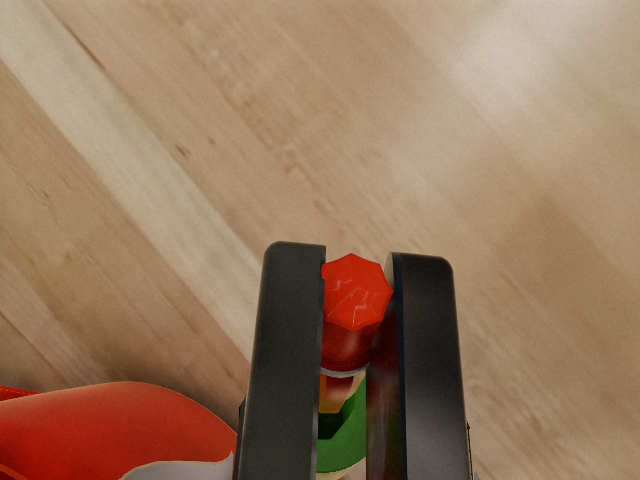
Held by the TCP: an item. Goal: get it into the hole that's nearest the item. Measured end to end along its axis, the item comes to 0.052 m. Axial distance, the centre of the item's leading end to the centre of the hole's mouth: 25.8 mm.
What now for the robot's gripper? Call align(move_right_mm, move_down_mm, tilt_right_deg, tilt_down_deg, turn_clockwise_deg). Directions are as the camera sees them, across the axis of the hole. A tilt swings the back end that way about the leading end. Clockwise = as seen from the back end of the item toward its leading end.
align(0.1, 0.2, 1, -2, 0)
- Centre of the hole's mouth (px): (321, 400)
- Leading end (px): (328, 375)
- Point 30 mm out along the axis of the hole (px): (330, 371)
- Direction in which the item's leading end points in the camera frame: [-0.04, 0.33, 0.94]
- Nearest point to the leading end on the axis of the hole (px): (328, 376)
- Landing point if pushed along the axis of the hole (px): (320, 399)
